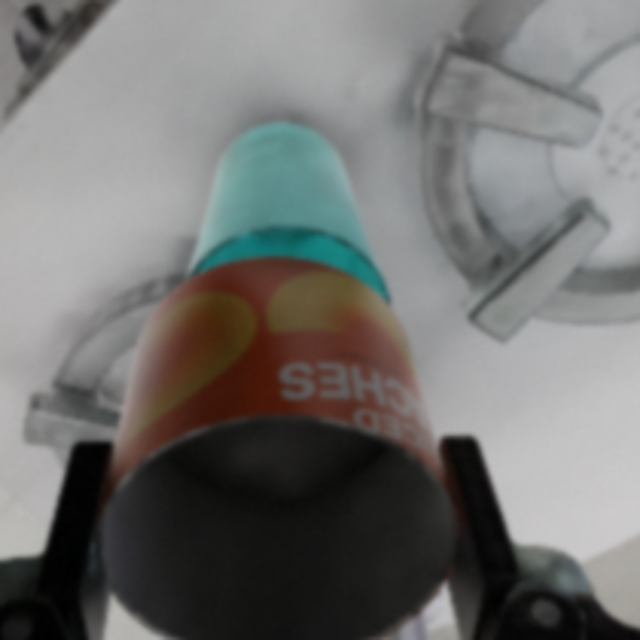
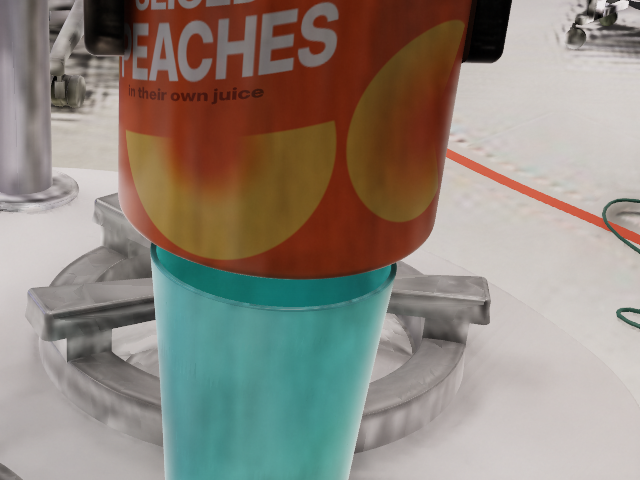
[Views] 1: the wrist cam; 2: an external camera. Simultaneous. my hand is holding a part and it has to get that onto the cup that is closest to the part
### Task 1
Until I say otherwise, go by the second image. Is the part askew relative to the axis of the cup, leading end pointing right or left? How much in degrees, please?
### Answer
0°
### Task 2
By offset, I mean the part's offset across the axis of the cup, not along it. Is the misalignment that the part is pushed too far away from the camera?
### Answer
Yes
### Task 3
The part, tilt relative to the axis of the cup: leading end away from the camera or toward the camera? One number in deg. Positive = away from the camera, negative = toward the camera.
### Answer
4
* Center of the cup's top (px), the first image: (285, 320)
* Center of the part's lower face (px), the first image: (273, 378)
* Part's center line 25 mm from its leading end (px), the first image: (276, 447)
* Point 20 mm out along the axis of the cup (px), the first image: (287, 376)
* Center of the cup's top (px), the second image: (274, 250)
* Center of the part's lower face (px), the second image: (278, 203)
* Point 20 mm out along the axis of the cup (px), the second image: (282, 155)
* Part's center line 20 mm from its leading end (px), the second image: (285, 112)
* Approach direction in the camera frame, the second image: [-0.09, 0.91, 0.40]
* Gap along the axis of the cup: 4.8 mm
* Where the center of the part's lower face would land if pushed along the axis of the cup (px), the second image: (276, 224)
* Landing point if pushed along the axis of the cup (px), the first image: (273, 365)
